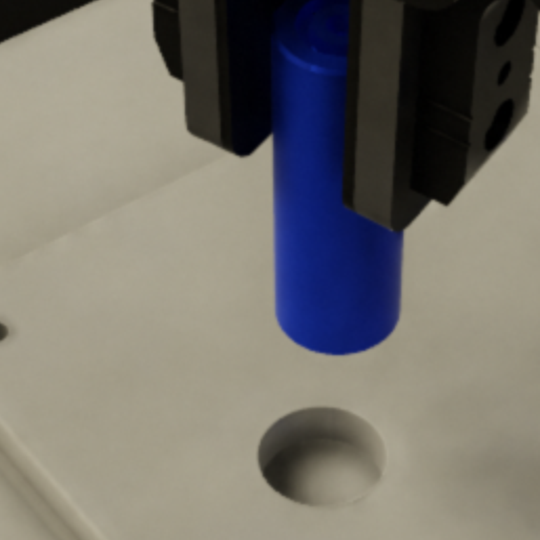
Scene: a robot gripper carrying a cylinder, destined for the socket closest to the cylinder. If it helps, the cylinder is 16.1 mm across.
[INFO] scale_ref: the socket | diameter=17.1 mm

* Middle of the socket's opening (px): [322, 455]
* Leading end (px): [337, 309]
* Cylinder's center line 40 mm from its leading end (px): [340, 83]
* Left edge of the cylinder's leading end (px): [274, 308]
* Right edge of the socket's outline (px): [387, 457]
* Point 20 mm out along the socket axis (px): [325, 356]
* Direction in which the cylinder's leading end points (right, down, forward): [-0.05, 0.65, 0.76]
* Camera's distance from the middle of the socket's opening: 35.5 cm
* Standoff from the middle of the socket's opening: 26.2 mm
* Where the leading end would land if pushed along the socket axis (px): [333, 440]

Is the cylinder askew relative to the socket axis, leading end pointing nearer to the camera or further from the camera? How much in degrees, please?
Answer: Further, 1 degree

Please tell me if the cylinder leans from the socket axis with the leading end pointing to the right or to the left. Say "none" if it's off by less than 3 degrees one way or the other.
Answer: none

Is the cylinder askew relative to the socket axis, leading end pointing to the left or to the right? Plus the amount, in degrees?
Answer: Right, 1 degree

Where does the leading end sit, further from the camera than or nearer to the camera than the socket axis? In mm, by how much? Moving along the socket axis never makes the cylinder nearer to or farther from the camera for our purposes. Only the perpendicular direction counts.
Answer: Further, 2.6 mm
